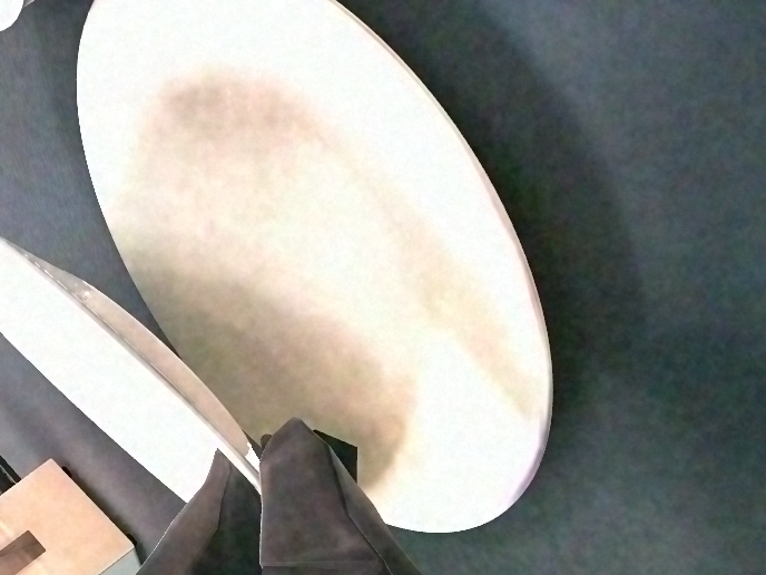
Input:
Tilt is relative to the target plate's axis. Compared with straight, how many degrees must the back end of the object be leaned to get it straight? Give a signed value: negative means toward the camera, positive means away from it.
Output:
-8°

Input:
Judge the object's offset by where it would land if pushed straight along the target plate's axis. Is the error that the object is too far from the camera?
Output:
Yes

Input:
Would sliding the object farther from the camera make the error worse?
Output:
Yes

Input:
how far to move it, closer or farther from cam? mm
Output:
closer, 22.1 mm

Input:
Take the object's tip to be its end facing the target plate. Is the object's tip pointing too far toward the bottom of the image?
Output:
No
